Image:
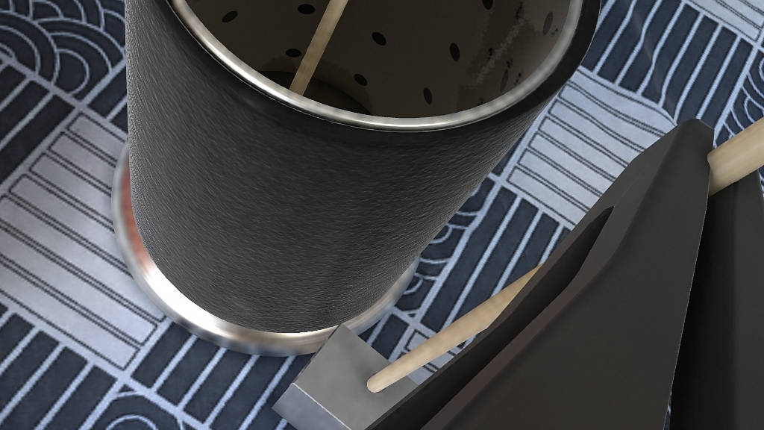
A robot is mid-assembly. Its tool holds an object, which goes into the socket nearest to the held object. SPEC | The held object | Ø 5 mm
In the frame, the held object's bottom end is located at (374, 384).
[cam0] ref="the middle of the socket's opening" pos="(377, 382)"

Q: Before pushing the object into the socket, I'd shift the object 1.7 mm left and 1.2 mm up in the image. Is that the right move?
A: No. That move goes the wrong way. Shift the object 1.7 mm right and 1.2 mm up in the image. Then push it straight in.
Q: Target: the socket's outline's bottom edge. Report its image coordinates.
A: (377, 392)
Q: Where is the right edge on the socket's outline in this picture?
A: (387, 383)
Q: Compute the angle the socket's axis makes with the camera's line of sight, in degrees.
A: 17 deg
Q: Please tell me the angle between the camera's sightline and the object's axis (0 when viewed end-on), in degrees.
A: 16 deg
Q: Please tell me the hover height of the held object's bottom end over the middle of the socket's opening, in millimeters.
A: 2.4 mm
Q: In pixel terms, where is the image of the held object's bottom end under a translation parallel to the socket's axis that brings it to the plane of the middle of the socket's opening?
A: (372, 386)
